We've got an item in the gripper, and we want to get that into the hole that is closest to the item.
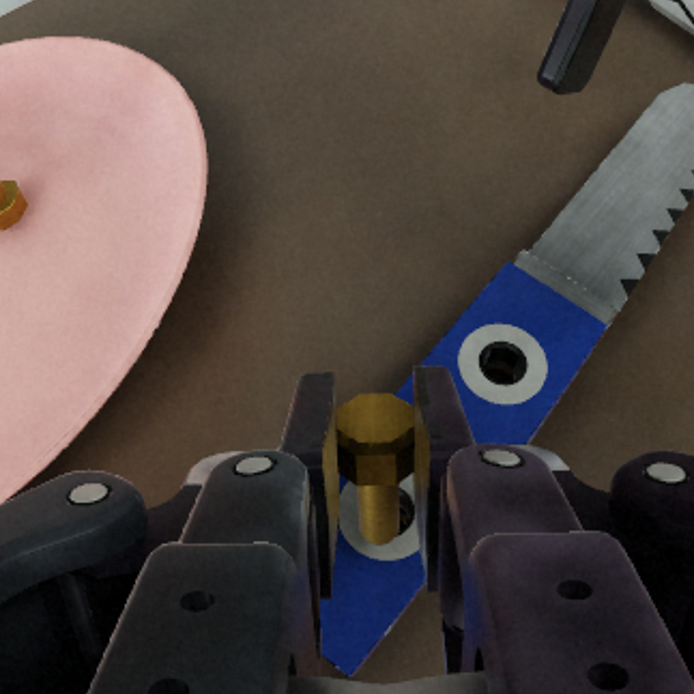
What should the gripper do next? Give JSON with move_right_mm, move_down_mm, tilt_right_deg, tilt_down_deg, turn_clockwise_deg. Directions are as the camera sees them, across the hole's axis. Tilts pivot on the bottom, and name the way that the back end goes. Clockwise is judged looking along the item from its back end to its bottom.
{"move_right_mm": 1.5, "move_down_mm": -5.6, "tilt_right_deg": 2, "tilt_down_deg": 28, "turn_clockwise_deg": 0}
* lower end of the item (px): (379, 534)
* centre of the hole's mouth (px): (387, 510)
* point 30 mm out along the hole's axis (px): (389, 466)
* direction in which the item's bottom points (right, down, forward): [0.02, 0.76, 0.64]
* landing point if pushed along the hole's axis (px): (379, 536)
